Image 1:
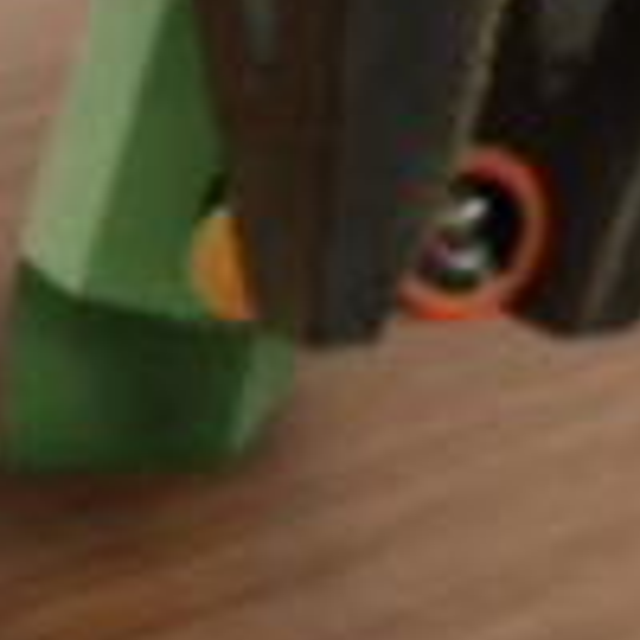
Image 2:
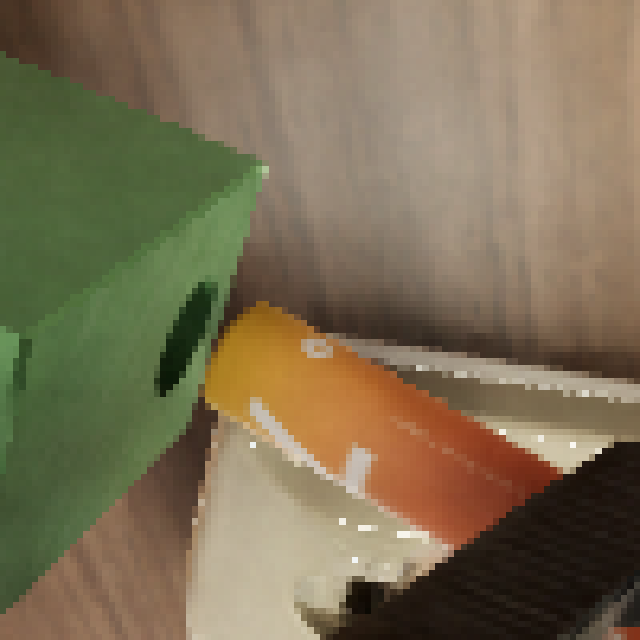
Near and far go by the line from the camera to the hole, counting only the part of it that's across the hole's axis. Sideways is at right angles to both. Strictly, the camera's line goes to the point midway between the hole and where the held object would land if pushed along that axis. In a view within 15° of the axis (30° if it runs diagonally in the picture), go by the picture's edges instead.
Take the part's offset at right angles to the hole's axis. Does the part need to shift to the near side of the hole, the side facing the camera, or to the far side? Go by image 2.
near
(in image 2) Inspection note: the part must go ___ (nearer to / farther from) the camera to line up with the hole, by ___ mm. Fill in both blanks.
Nearer to, 3.3 mm
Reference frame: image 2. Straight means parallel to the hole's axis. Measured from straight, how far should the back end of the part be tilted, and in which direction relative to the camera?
7°, away from the camera
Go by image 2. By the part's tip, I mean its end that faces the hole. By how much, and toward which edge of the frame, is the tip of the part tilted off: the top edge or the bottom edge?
6° toward the top edge
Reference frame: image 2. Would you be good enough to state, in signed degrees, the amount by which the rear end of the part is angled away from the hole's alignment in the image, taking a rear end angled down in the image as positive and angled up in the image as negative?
+6°
